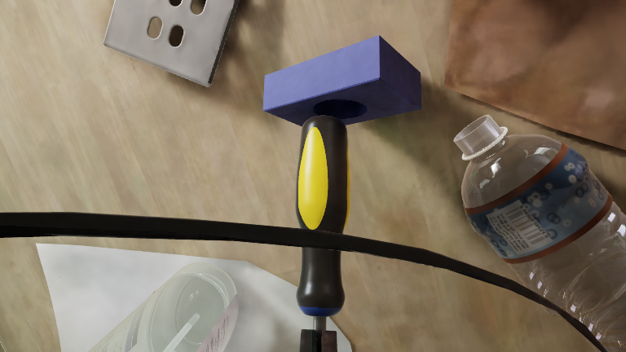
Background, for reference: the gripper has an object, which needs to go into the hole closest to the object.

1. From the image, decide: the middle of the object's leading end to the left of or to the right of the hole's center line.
Left

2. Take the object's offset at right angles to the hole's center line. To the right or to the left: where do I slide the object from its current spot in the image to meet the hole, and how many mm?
To the right, 8.0 mm

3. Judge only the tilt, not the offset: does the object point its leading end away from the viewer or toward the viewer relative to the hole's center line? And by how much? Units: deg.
4° away

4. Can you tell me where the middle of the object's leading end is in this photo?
(324,119)

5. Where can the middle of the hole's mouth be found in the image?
(339,109)

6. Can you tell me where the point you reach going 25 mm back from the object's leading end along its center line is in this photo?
(323,164)

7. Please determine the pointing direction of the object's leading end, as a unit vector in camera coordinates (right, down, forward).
[0.03, -0.97, 0.26]

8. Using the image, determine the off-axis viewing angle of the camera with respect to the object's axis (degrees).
67

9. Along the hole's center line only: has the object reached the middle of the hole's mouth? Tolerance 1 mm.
No

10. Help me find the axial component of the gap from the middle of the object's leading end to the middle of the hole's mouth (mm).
4.7

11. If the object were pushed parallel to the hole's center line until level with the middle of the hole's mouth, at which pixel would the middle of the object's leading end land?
(324,110)

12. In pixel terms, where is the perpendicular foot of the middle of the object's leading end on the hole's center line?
(339,118)
